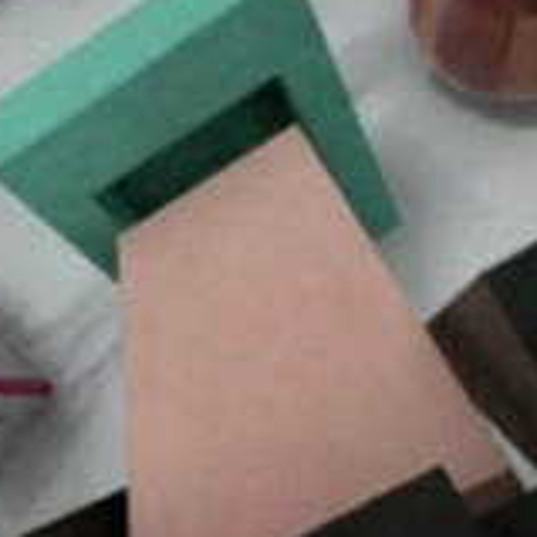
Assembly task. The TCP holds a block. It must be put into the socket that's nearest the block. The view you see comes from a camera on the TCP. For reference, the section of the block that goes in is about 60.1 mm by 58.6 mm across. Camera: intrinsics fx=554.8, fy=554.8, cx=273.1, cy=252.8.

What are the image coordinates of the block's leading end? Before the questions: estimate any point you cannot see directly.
(256, 244)
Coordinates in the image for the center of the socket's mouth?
(236, 205)
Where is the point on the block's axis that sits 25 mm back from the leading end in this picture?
(276, 299)
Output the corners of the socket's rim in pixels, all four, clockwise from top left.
(89, 196), (281, 70), (353, 211), (202, 307)
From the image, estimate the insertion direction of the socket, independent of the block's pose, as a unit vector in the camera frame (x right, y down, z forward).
[-0.34, -0.63, 0.70]
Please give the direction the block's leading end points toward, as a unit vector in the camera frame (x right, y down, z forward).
[-0.24, -0.61, 0.76]
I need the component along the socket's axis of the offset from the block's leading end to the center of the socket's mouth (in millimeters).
7
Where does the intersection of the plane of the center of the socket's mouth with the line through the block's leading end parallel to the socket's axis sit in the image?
(249, 230)
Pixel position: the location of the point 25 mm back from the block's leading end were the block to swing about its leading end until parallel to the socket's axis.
(285, 300)
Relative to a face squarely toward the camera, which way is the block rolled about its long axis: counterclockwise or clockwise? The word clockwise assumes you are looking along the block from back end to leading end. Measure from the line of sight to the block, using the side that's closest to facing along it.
Counterclockwise
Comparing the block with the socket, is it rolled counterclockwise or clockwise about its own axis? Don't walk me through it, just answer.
Counterclockwise
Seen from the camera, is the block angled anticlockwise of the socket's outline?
Yes
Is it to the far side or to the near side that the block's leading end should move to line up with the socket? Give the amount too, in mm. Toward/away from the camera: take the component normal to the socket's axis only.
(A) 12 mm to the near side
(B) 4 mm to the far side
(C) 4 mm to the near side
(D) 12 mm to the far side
A
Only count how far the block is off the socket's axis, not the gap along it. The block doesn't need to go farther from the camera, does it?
No, it doesn't.
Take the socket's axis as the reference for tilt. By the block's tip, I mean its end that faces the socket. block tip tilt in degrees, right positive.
5
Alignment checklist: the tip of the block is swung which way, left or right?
right
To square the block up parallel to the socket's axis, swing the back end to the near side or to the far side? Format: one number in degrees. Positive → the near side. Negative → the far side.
-5
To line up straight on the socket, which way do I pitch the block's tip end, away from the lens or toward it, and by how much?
Toward the lens, 5°
